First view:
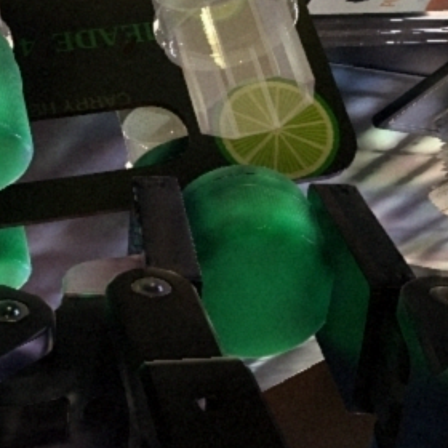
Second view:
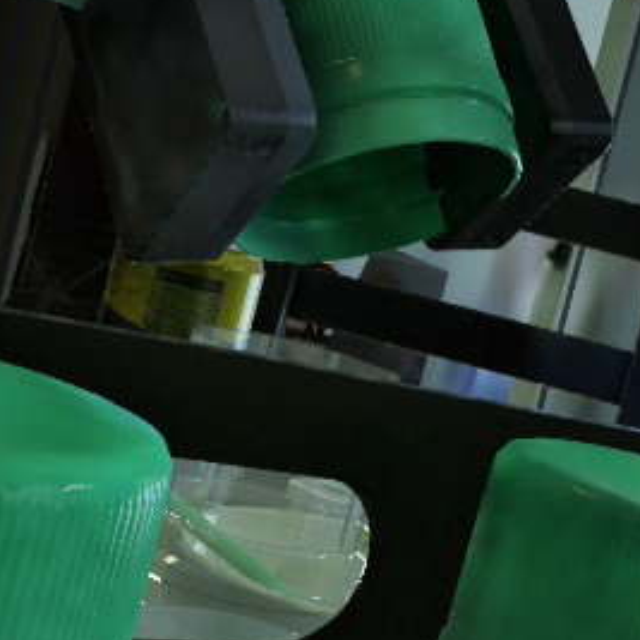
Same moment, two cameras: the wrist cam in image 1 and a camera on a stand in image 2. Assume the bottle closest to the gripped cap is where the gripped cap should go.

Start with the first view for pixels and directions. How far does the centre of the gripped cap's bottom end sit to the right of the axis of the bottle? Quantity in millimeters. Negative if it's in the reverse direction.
-9

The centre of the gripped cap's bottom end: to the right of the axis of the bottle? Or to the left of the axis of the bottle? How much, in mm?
Left, 9 mm

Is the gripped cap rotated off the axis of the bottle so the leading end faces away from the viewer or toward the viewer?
Away

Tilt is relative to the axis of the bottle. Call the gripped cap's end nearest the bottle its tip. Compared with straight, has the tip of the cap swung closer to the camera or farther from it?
farther

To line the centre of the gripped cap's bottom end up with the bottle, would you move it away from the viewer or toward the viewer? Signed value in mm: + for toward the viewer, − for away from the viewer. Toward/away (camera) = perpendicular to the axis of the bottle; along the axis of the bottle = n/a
+11
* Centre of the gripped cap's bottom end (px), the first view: (237, 227)
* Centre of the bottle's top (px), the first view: (256, 107)
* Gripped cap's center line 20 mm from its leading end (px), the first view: (256, 296)
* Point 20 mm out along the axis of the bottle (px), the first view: (291, 212)
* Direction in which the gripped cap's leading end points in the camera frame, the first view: [0.03, -0.50, 0.87]
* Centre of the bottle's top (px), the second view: (299, 354)
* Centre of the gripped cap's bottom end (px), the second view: (377, 205)
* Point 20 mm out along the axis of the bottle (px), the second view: (353, 147)
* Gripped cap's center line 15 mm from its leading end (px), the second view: (335, 46)
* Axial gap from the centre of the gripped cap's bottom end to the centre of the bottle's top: 15 mm
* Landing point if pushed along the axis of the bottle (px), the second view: (330, 383)
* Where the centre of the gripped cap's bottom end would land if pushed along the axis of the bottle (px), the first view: (214, 151)
